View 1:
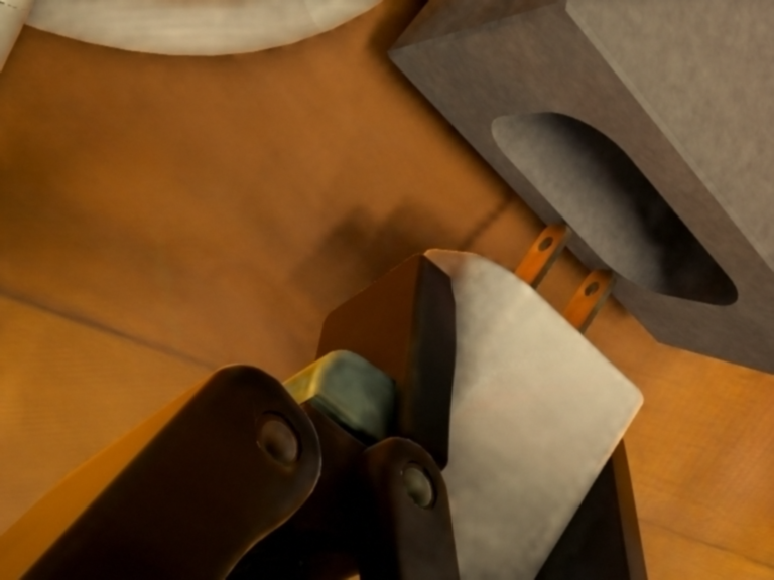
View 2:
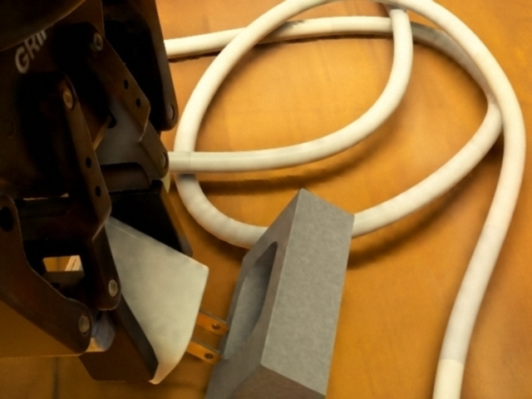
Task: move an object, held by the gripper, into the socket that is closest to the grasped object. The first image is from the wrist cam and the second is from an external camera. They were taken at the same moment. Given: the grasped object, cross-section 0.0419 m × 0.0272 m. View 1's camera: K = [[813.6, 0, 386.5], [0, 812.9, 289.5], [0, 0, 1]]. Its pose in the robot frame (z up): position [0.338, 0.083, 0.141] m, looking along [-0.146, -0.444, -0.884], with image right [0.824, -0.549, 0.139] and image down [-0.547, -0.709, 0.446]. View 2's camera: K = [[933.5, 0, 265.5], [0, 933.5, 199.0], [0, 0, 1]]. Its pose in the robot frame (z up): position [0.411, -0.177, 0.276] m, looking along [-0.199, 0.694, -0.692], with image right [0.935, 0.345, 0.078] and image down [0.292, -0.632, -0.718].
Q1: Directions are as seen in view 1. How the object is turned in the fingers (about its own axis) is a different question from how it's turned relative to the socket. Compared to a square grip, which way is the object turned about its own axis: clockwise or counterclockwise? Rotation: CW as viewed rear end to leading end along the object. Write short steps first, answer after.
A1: Across its leading end, its midline runs from (559, 222) to (609, 273)
Square in the fingers, that would run from (560, 222) to (608, 273)
So it's rolled about 2° counterclockwise
Answer: Counterclockwise
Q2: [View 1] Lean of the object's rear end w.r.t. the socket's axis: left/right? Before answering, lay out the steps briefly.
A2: Leading end at (585, 248)
30 mm back along its center line: (488, 394)
If it were straight, that would be at (482, 390)
The difference has a component of 7.3 px right
At about 6.19 px/mm, that's 7.3 / 6.19 = 1.2 mm
Its rear end leans asin(1.2 / 30) = 2° that way, so its leading end points left
Answer: Right
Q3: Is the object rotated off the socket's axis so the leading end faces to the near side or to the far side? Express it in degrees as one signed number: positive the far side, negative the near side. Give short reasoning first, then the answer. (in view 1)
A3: If it were straight, the object would be seen about 71° from end-on
It's seen about 69° from end-on
Its rear end leans 71 - 69 = 2° to the near side, so its leading end points to the far side
Answer: 2
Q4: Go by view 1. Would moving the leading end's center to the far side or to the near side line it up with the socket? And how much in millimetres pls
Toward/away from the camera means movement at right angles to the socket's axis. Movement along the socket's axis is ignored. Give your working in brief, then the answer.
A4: View 1: leading end at (585, 248), socket at (611, 213)
View 2: leading end at (223, 345), socket at (251, 298)
Let g be the gap along the axis, d the offset away from view 1's camera, and s the offset to the right in view 1
s ≈ -0.1 mm
In view 1 it looks 7.3 mm out along the axis: 0.93 g + 0.38 d = 7.3
In view 2 it looks 18.1 mm across the axis (down is positive): 0.97 d + 0.25 s = 18.1
Solving: g = 0.2 mm, d = 18.7 mm
Answer: Near side, 18.7 mm
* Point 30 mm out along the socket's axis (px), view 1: (494, 376)
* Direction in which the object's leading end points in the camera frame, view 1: [0.57, -0.80, 0.19]
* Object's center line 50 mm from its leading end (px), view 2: (92, 279)
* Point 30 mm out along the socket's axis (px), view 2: (172, 259)
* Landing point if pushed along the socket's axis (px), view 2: (224, 345)
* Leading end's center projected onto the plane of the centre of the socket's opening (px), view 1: (585, 247)
